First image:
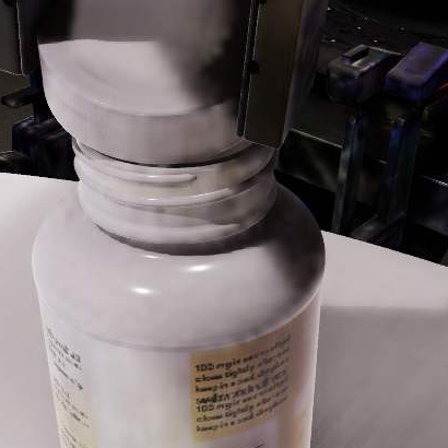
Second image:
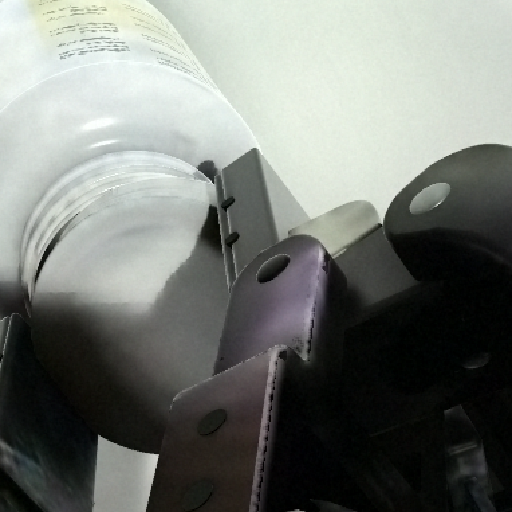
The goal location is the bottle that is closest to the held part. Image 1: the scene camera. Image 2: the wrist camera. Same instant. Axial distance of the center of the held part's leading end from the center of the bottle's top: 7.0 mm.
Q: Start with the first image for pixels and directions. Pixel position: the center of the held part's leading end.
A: [160, 78]
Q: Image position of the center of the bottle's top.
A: [176, 121]
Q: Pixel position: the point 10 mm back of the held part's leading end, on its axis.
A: [159, 32]
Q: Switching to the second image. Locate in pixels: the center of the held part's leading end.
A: [172, 306]
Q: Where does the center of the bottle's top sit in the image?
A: [142, 291]
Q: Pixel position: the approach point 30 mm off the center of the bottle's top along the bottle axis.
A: [181, 392]
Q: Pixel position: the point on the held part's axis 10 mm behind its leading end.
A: [164, 328]
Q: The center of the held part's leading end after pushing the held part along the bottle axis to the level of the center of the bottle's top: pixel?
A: [163, 285]
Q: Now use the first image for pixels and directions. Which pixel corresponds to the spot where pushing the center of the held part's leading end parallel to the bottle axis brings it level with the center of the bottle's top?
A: [162, 115]
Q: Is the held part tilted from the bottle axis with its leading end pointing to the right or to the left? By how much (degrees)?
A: Left, 1 degree
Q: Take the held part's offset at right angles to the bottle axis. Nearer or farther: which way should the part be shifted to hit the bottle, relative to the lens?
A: Nearer
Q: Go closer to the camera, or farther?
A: Closer.
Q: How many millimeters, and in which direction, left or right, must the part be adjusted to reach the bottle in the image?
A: 2 mm, right
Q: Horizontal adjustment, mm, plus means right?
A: 2 mm
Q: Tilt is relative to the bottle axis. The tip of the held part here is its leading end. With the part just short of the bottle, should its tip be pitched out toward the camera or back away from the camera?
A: Out toward the camera
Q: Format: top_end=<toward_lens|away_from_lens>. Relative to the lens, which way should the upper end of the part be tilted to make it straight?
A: top_end=away_from_lens
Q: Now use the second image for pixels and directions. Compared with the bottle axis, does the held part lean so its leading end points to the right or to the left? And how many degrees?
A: Right, 13 degrees
